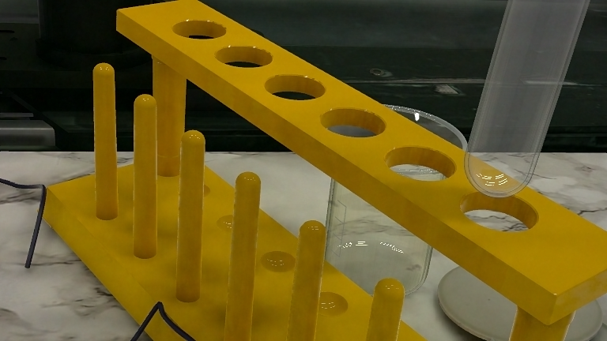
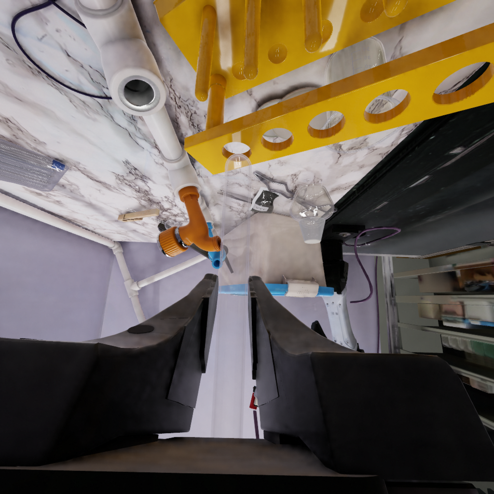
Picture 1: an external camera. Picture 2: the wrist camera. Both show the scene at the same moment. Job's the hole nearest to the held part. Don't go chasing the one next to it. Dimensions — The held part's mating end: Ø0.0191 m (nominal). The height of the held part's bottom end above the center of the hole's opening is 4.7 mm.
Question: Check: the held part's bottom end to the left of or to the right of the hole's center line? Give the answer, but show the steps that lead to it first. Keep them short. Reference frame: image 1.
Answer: Leading end at (490, 192), hole at (498, 210)
Gap along the axis ≈ 4.7 mm
Pushed straight in, it lands at (486, 206)
Its miss has a component of 12.2 px to the left
Scale that way ≈ 3.56 px/mm
Offset = 12.2 / 3.56 = 3.4 mm
Answer: Left
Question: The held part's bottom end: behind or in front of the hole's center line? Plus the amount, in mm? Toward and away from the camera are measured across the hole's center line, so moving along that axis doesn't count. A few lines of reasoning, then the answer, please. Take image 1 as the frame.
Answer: Image 1: leading end at (490, 192), hole at (498, 210)
Image 2: leading end at (239, 155), hole at (236, 152)
Let g be the gap along the axis, d the offset away from image 1's camera, and s the offset to the right in image 1
s ≈ -3.4 mm
In image 1 it looks 4.2 mm out along the axis: 0.87 g + 0.49 d = 4.2
In image 2 it looks 1.8 mm across the axis (right is positive): 0.91 d - 0.42 s = 1.8
Solving: g = 4.6 mm, d = 0.4 mm
Answer: Behind, 0.4 mm
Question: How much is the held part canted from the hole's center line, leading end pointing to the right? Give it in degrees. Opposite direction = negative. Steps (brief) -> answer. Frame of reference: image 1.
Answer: Leading end at (490, 192)
50 mm back along its center line: (540, 27)
If it were straight, that would be at (528, 26)
The difference has a component of 12.1 px to the right
At about 3.97 px/mm, that's 12.1 / 3.97 = 3.0 mm
Its back end leans asin(3.0 / 50) = 3° that way, so its leading end points to the left
Answer: -3
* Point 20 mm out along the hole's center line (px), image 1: (513, 148)
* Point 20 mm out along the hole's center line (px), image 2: (235, 176)
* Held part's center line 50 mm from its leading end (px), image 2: (236, 221)
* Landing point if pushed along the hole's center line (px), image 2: (239, 150)
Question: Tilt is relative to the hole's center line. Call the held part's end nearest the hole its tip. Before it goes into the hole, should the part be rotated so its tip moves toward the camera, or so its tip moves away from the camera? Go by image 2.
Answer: It should be rotated so its tip moves away from the camera.
